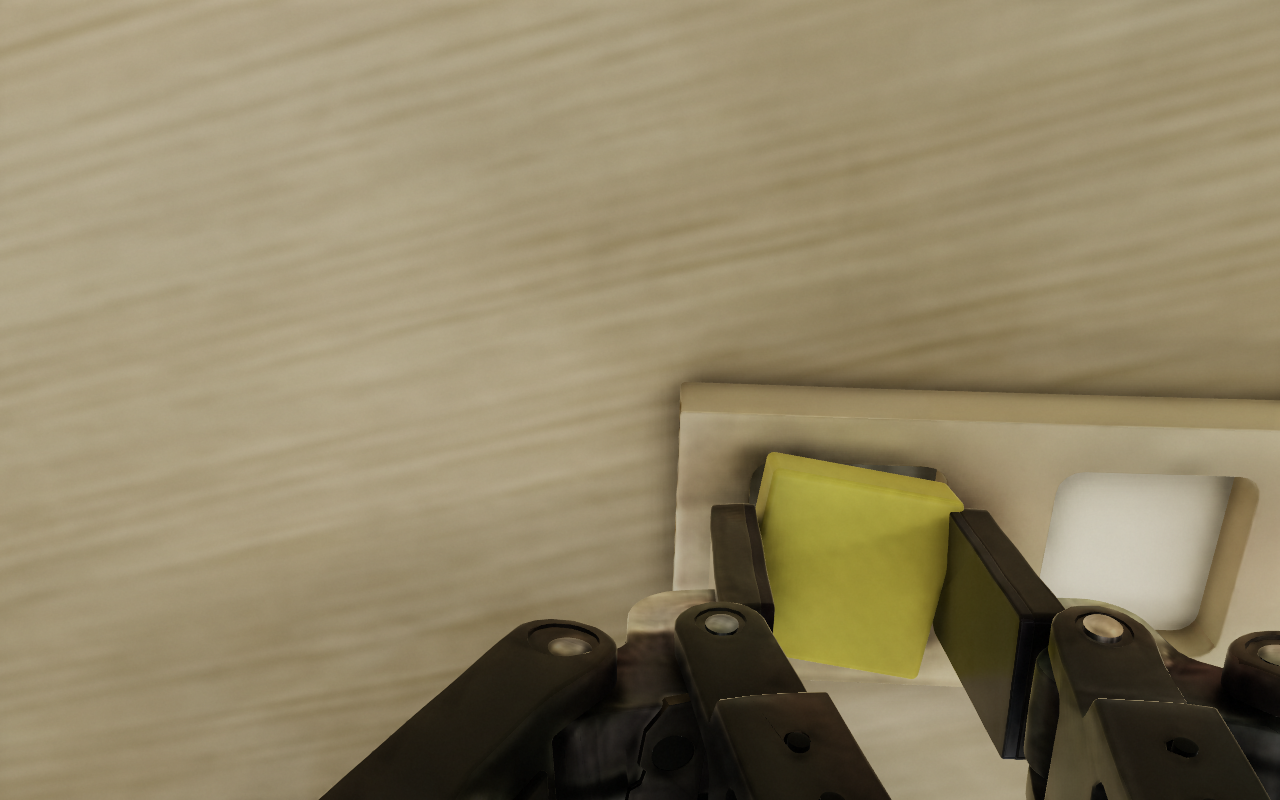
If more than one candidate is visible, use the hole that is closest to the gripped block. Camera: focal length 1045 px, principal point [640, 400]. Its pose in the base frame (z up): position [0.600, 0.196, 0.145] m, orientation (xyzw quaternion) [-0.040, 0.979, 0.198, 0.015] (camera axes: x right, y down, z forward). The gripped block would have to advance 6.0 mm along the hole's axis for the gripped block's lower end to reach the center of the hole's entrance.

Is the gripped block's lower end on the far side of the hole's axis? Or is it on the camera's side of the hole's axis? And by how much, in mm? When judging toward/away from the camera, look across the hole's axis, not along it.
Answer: Camera's side, 4.9 mm

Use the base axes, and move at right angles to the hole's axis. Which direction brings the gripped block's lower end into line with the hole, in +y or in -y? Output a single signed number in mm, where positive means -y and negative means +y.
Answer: -4.4

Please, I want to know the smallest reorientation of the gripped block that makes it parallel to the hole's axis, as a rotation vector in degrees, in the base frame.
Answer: [-9, 1, 0]

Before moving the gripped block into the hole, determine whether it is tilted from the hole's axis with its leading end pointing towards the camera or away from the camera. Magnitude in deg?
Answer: Away, 8°

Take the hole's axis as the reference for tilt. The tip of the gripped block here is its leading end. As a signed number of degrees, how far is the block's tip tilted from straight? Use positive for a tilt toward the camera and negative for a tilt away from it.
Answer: -8°

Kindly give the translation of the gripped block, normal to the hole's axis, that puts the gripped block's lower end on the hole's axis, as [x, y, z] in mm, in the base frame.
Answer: [-2.2, 4.4, 0.0]

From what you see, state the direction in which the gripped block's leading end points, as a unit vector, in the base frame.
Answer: [0.02, 0.16, -0.99]

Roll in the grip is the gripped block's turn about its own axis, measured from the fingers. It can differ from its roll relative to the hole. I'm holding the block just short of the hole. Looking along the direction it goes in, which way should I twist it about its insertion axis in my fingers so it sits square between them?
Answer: Counterclockwise

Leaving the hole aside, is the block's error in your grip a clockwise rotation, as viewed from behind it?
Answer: Yes

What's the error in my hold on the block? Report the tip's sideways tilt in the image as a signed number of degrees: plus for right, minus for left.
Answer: -4°

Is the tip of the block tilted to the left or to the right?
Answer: The tip is tilted to the left.

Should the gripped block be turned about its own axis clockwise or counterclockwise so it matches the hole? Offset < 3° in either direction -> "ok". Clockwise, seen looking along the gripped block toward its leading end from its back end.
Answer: Counterclockwise
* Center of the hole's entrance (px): [841, 557]
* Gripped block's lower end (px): [836, 552]
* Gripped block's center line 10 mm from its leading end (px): [847, 576]
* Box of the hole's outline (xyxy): [738, 460, 952, 648]
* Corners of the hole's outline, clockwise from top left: [751, 460], [952, 468], [924, 648], [738, 639]
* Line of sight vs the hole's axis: 32°
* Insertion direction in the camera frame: [0.04, -0.39, 0.92]
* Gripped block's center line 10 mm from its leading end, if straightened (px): [844, 585]
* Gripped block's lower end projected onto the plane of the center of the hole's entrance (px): [832, 534]
